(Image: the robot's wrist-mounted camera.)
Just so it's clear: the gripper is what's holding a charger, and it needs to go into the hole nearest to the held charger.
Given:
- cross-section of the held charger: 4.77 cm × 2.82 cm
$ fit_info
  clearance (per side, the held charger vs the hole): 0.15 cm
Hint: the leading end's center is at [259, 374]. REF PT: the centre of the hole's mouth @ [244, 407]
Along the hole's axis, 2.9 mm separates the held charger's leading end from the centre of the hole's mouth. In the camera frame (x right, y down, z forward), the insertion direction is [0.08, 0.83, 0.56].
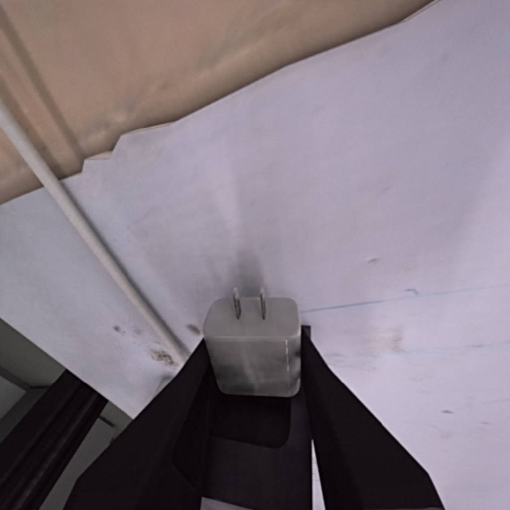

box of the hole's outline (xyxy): [195, 375, 291, 448]
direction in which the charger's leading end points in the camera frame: [0.09, 0.86, 0.50]
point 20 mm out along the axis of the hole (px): [240, 389]
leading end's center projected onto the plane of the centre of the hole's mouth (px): [259, 376]
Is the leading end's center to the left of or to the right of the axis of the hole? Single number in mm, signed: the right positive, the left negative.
11.6
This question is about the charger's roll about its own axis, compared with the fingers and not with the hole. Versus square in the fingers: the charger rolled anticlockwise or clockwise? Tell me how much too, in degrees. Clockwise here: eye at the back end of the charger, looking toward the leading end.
clockwise, 5.1°
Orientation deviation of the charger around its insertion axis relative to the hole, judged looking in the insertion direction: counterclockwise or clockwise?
counterclockwise
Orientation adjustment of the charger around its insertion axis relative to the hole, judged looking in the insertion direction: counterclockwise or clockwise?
clockwise
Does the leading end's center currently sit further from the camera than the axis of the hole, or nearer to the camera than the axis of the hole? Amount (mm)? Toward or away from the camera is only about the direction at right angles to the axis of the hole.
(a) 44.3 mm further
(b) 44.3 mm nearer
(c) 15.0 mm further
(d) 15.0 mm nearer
c
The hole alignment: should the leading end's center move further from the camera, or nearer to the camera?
nearer
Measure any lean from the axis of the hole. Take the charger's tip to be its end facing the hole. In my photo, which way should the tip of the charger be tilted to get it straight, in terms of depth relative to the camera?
Away from the camera
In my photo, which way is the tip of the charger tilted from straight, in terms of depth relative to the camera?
Toward the camera
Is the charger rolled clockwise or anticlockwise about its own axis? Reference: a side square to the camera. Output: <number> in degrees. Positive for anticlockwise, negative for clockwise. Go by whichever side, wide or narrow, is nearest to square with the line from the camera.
-11.7
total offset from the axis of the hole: 19.0 mm
